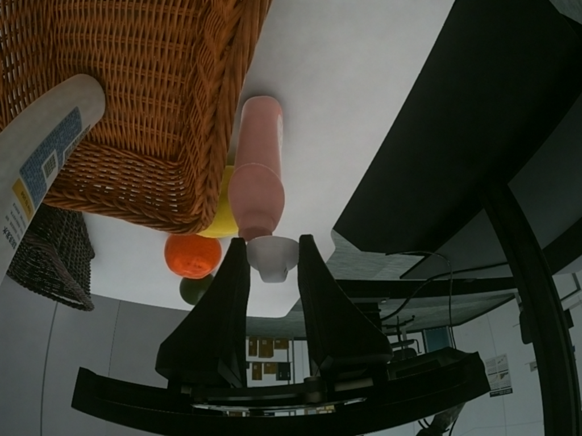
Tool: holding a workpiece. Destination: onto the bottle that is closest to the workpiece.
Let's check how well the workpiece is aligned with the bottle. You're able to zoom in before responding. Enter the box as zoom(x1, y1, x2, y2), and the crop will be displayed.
zoom(180, 180, 320, 320)
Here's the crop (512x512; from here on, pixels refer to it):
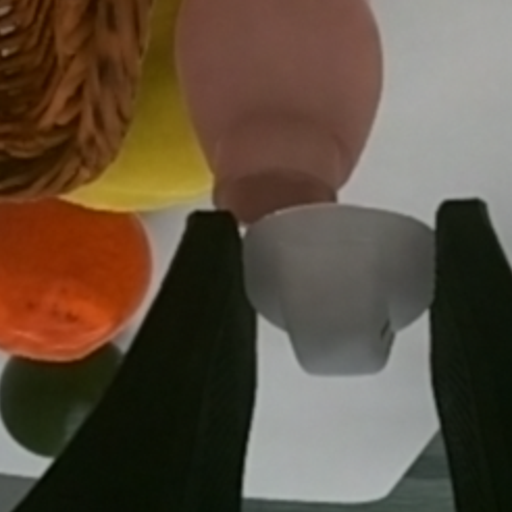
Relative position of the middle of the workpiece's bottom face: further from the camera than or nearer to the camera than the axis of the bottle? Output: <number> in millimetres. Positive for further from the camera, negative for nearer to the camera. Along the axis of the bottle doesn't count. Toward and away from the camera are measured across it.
-3.1
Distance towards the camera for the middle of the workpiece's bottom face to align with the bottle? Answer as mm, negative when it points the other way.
-3.1
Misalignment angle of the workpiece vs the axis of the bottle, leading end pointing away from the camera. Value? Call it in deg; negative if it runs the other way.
-8
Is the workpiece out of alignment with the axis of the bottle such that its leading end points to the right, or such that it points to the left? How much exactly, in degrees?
0°
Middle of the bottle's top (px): [274, 202]
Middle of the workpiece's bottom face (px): [341, 240]
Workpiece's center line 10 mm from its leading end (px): [340, 307]
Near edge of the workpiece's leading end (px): [345, 200]
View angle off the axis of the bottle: 58°
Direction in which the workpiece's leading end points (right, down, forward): [-0.02, -0.88, 0.47]
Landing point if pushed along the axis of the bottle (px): [341, 193]
